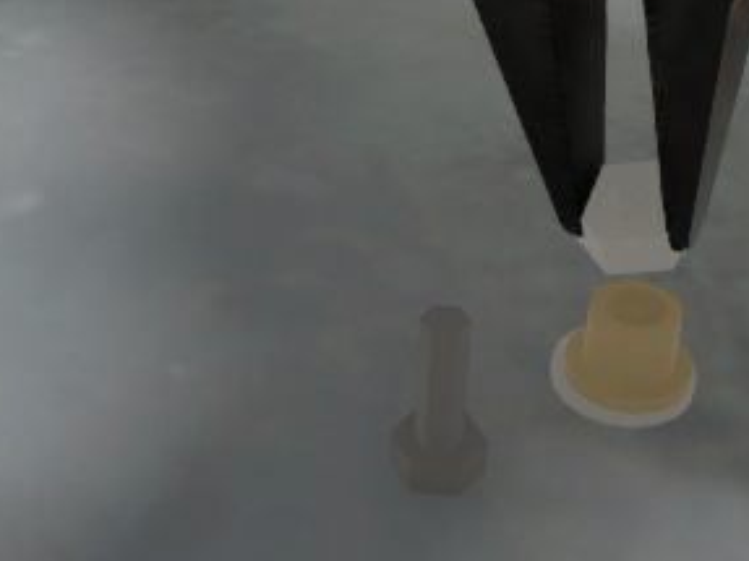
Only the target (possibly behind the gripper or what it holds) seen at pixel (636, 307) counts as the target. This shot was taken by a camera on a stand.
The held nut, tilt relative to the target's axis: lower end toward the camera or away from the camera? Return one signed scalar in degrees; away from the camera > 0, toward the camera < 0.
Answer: 14
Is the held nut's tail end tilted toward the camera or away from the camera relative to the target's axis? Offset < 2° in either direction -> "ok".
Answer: Toward
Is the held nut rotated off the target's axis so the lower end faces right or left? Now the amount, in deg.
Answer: Right, 13°
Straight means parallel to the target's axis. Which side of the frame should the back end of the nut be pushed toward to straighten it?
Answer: Right
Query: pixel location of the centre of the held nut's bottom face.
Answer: (638, 233)
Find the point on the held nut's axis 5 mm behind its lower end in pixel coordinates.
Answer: (632, 199)
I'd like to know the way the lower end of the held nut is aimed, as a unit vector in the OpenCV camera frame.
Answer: [0.27, 0.71, 0.65]
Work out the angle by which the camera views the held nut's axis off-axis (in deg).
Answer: 45°
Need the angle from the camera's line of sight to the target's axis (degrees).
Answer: 54°
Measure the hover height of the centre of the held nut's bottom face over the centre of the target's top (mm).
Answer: 8.5 mm
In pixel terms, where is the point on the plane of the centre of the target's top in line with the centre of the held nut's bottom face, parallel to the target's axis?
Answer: (629, 298)
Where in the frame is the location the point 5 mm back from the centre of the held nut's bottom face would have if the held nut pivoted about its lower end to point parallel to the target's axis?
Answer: (644, 192)
